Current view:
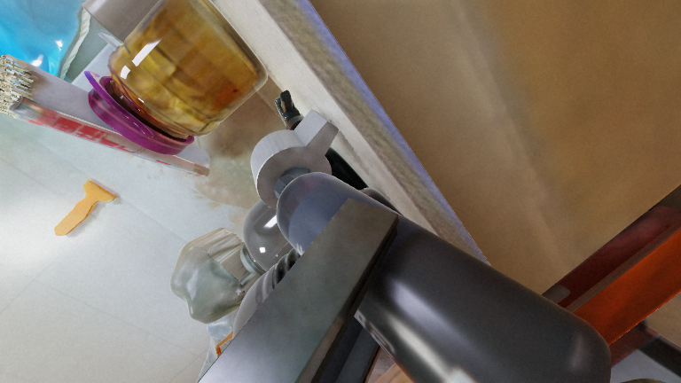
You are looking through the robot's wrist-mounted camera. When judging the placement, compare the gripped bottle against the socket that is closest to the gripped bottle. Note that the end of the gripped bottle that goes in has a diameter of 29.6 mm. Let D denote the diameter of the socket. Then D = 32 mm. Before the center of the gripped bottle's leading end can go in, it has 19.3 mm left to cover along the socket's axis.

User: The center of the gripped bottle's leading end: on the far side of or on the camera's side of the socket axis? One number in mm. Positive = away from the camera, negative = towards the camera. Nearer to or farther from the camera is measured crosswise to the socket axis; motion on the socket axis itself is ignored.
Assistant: -13.3

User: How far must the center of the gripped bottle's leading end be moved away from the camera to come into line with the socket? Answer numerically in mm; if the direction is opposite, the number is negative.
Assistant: +13.3

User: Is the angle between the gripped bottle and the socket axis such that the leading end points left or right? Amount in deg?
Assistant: 16° left
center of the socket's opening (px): (296, 182)
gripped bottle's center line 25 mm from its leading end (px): (304, 201)
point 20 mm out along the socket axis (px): (303, 194)
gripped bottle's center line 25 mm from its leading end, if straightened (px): (295, 206)
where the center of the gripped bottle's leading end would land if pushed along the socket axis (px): (281, 174)
